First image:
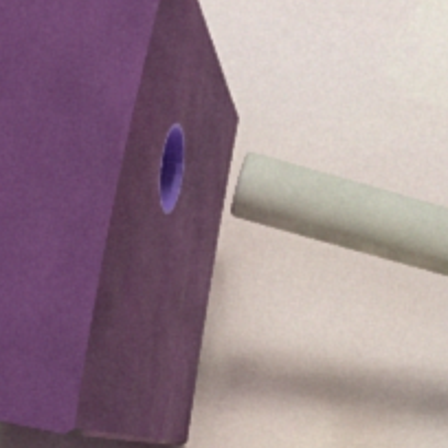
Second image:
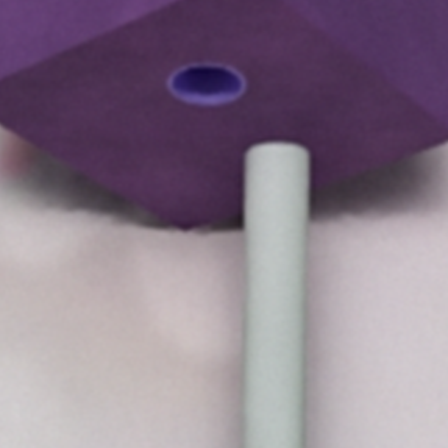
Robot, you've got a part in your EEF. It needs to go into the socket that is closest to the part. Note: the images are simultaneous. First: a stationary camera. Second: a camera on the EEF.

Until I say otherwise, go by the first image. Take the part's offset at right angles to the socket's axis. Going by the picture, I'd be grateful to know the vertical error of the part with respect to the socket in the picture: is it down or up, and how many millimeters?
Down, 0.8 mm
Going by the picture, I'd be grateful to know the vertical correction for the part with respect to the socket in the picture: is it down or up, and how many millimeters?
Up, 0.8 mm
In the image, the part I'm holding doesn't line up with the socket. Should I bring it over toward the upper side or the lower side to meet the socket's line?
upper
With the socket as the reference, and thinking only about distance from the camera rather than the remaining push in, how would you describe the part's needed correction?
Closer to the camera
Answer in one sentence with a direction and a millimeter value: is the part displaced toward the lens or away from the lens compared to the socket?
It is displaced 11.5 mm away from the lens.
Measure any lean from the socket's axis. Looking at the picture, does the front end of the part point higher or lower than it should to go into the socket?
higher
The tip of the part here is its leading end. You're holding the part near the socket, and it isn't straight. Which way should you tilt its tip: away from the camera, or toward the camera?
away
